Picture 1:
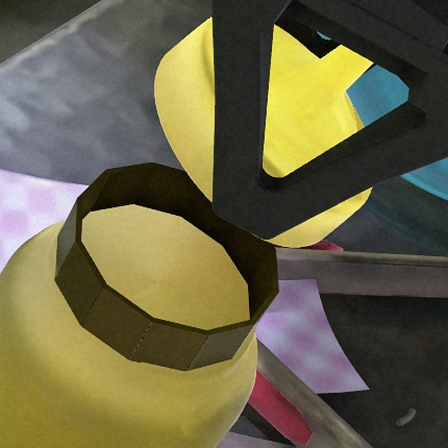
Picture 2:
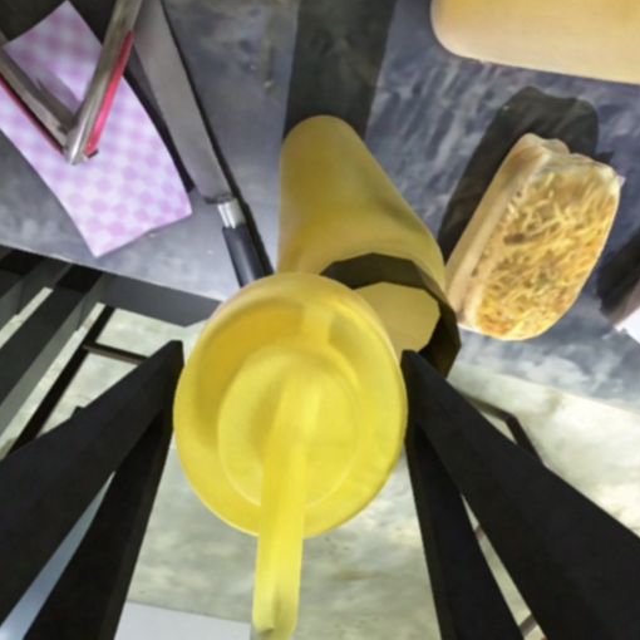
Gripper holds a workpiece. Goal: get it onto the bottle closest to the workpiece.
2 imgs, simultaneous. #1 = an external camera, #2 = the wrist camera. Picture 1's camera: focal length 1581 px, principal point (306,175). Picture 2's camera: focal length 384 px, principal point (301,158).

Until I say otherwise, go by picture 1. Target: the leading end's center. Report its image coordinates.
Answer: (244,146)

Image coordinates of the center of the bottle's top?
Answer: (179,245)

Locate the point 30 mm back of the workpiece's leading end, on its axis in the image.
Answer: (332,74)

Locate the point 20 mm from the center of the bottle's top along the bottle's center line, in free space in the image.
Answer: (212,187)

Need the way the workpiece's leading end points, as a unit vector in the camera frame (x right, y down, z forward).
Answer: [-0.68, 0.53, 0.51]

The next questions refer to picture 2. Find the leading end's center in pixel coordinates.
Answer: (292,377)

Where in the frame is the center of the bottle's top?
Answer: (379,349)

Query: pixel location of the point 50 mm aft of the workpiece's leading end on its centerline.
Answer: (277,593)

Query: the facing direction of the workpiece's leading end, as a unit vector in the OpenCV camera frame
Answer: [0.02, 0.00, 1.00]

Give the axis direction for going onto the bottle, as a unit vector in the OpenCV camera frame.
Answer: [-0.04, -0.31, 0.95]

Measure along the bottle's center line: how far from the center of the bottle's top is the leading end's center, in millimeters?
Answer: 12.9 mm

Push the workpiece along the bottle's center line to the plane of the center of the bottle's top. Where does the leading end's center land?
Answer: (291,340)

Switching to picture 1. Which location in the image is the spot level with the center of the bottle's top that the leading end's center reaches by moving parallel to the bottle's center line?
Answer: (223,182)

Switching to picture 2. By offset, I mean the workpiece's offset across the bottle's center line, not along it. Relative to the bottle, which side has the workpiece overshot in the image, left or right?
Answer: Left

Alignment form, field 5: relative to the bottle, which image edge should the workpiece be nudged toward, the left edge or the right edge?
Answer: Right edge

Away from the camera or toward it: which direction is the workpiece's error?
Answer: Toward the camera.

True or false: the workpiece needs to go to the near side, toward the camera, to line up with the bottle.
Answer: False

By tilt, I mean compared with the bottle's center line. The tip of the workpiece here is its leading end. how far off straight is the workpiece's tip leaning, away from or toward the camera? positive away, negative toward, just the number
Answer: +18°
